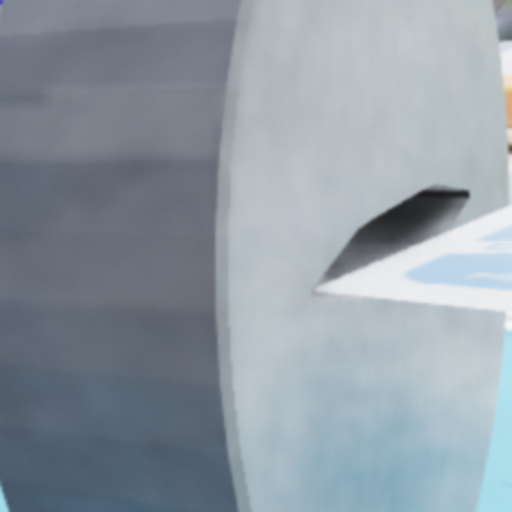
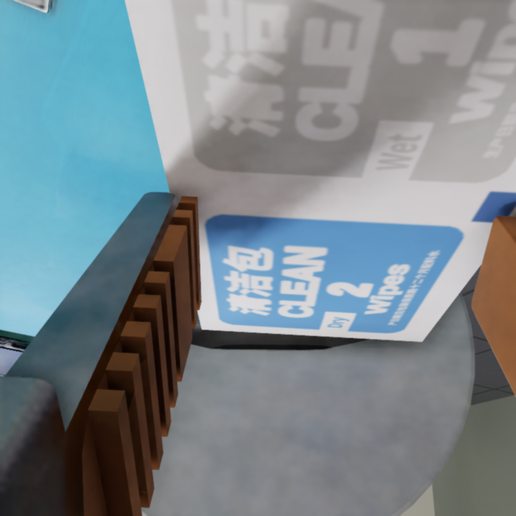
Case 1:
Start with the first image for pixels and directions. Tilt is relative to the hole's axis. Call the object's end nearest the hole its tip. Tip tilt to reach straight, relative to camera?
8° toward the camera.
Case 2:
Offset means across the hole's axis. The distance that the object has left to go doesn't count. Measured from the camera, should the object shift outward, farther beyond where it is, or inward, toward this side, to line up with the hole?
Outward
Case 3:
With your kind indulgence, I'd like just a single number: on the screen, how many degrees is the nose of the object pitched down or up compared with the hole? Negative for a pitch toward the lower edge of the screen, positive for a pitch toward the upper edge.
+3°
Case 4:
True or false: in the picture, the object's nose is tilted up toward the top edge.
True
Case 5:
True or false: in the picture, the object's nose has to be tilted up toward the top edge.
False
